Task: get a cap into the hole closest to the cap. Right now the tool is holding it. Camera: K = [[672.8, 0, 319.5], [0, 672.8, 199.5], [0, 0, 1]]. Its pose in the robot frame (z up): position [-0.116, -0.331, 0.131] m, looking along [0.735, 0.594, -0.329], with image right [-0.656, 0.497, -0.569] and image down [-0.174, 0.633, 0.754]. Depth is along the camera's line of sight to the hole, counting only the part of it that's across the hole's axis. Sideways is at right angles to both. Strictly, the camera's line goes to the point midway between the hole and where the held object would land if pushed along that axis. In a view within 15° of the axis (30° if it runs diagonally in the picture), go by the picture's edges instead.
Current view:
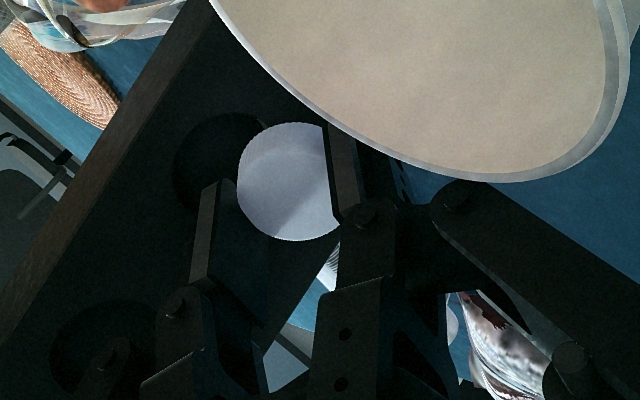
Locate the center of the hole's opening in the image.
(228, 169)
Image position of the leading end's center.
(296, 171)
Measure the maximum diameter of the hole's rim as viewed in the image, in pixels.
117 px
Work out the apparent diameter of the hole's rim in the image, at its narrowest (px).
102 px
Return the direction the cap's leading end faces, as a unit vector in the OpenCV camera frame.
[-0.02, -0.59, 0.81]
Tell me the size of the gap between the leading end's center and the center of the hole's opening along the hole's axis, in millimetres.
18 mm
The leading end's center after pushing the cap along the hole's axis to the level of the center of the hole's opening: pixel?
(267, 151)
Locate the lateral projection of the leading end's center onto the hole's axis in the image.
(254, 191)
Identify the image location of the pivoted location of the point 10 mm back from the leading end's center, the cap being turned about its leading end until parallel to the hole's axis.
(313, 184)
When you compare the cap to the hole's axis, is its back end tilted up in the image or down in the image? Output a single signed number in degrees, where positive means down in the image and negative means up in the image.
+27.9
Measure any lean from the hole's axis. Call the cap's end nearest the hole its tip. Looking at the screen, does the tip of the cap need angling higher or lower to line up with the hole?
Lower
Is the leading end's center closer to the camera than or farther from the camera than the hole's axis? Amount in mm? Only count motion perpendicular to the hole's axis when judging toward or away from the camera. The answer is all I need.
Farther, 7 mm
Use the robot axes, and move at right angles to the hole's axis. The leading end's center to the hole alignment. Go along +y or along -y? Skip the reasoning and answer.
-y
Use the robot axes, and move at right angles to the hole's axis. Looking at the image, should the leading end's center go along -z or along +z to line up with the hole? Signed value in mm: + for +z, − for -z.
+12
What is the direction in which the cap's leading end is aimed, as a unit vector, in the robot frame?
[0.71, 0.09, -0.70]
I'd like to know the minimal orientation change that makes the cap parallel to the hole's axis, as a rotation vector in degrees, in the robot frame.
[-1, -30, -5]
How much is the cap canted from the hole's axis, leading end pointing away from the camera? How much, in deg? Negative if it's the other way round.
+12.0
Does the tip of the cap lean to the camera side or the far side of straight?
It leans to the far side, by 12.0°.
